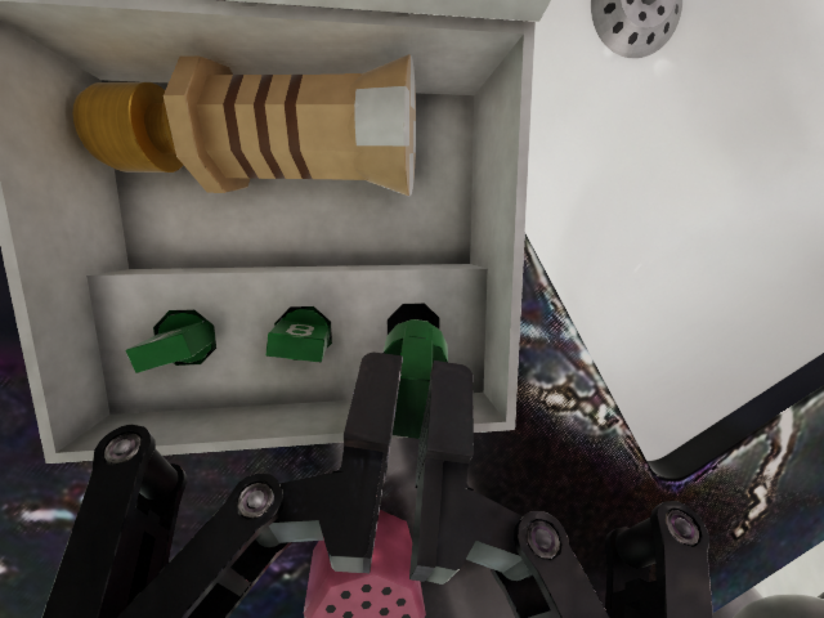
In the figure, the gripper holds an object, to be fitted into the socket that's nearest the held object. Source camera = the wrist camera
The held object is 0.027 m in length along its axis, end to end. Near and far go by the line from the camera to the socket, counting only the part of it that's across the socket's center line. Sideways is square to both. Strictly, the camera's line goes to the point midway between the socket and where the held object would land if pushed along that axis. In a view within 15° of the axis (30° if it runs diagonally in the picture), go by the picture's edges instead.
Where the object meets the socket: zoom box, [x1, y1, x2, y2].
[320, 240, 510, 430]
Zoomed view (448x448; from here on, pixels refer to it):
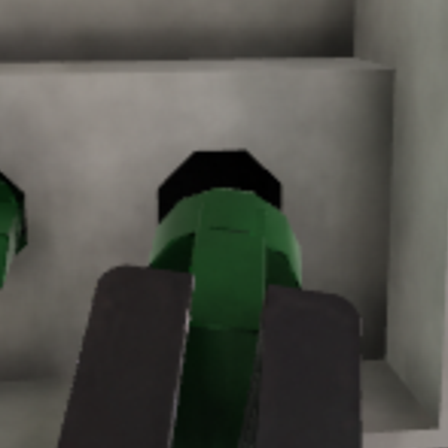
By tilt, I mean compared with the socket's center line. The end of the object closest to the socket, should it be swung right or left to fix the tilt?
It should be swung left.
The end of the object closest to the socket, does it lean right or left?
It leans right.
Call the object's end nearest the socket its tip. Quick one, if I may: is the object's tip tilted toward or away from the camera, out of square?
Toward
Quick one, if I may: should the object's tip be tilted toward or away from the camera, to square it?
Away
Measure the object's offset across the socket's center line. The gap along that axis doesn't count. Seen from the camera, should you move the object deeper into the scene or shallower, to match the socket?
Deeper
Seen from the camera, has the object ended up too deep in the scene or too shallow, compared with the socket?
Too shallow
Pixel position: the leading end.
(226, 243)
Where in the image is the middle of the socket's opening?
(220, 212)
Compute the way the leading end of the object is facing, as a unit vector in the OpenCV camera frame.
[0.06, -0.43, 0.90]
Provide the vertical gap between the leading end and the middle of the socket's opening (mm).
25 mm
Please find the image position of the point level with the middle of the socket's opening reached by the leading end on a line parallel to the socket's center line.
(201, 193)
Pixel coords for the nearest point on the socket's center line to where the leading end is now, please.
(249, 265)
